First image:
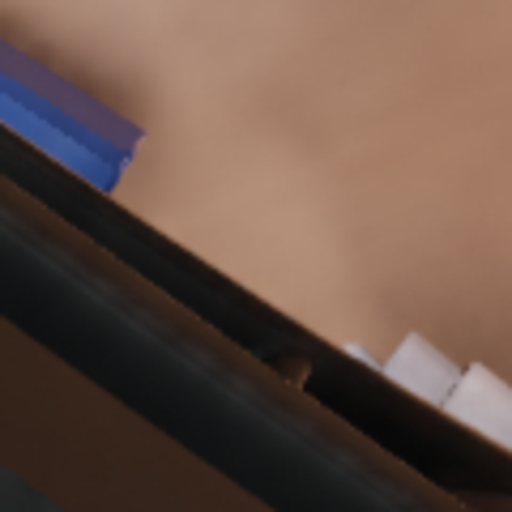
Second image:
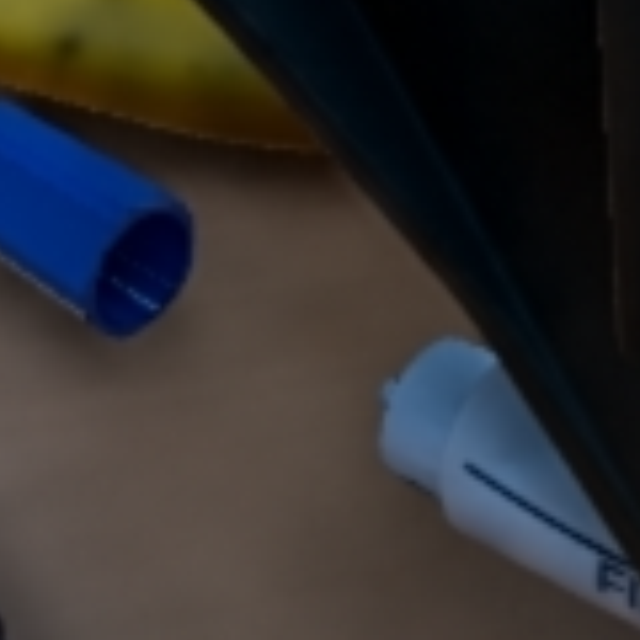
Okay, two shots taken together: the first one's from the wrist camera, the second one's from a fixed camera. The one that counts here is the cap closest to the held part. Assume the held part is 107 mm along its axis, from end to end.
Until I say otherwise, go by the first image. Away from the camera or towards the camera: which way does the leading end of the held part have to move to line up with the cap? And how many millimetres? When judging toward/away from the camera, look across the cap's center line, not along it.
Away, 3.2 mm
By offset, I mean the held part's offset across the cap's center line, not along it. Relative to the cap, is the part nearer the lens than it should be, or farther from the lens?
Nearer
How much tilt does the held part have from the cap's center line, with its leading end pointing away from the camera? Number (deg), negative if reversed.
8
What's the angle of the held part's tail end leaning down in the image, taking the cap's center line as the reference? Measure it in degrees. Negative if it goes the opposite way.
6
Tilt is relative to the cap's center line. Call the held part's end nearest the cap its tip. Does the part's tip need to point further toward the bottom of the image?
Yes
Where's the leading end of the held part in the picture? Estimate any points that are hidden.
[338, 348]
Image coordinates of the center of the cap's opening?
[104, 195]
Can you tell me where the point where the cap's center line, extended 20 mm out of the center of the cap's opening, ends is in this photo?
[248, 291]
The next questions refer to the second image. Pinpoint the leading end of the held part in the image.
[385, 388]
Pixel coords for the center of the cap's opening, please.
[142, 270]
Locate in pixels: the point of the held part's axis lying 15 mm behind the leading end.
[517, 450]
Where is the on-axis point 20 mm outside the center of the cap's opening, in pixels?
[279, 358]
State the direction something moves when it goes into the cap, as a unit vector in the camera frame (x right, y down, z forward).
[-0.71, -0.47, 0.53]
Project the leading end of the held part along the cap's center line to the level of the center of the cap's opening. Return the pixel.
[153, 244]
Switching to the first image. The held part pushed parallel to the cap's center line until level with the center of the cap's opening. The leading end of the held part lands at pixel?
[104, 193]
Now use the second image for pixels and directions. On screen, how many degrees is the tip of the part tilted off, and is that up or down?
6°, down
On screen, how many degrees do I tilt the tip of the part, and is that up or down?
6°, up
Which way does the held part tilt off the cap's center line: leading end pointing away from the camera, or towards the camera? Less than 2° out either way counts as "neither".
Away
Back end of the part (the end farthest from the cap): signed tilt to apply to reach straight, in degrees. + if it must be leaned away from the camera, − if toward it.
8°
